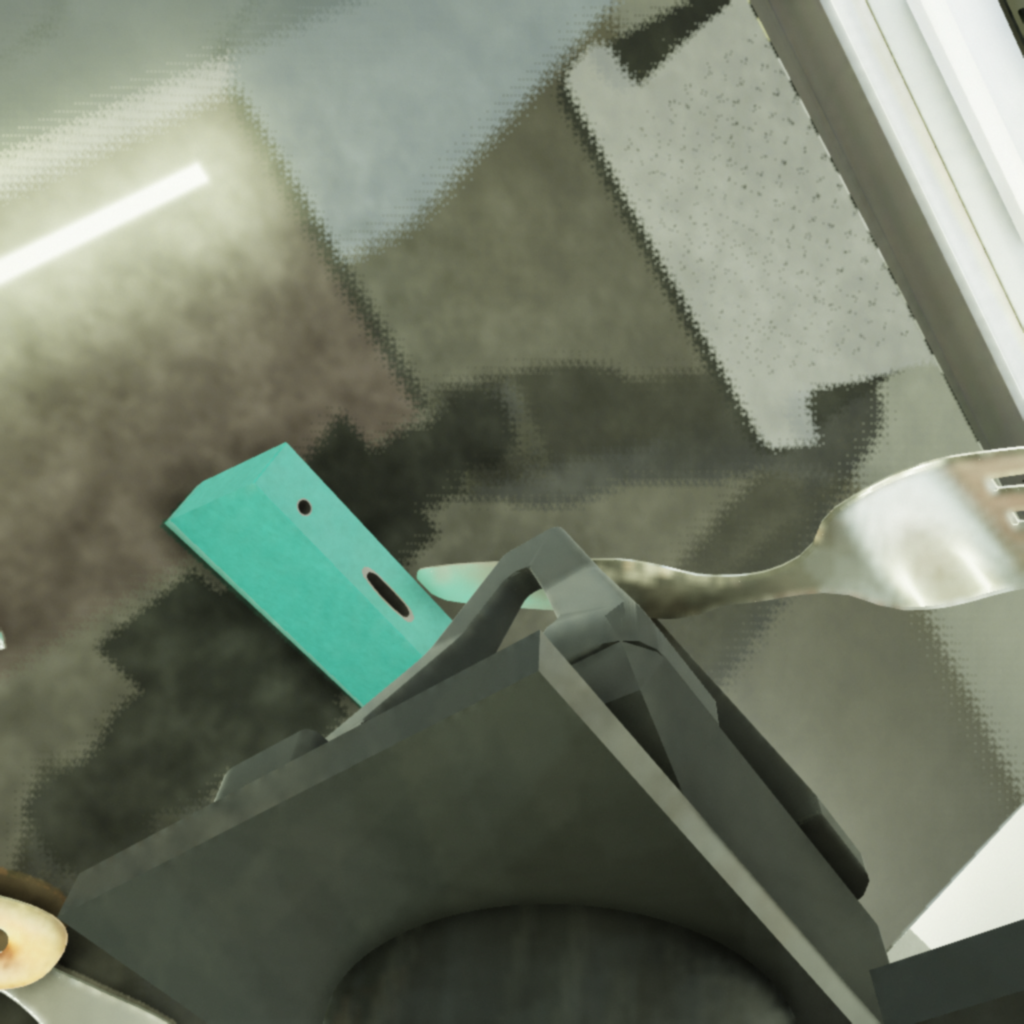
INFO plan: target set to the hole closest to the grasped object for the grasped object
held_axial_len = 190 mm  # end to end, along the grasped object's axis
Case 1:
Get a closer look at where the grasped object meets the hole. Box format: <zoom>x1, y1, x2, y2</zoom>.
<zoom>280, 460, 490, 670</zoom>
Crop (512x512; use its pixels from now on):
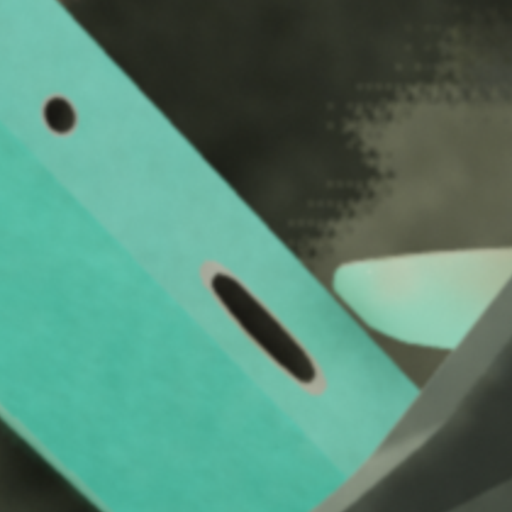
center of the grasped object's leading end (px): (352, 305)
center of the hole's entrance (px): (264, 329)
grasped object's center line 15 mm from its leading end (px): (429, 304)
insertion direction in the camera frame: [-0.73, 0.23, 0.64]
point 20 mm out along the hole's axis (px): (398, 292)
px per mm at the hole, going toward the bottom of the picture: 9.8
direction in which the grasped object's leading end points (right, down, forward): [-0.58, 0.07, 0.81]
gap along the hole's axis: 3 mm
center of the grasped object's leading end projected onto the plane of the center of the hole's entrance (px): (334, 310)
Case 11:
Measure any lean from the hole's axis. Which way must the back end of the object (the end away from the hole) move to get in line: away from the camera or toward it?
Away from the camera
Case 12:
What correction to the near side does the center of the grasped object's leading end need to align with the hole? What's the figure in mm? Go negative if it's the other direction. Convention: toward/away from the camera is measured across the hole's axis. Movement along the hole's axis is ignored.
10
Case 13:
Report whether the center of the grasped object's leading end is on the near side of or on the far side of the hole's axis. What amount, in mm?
10 mm to the far side
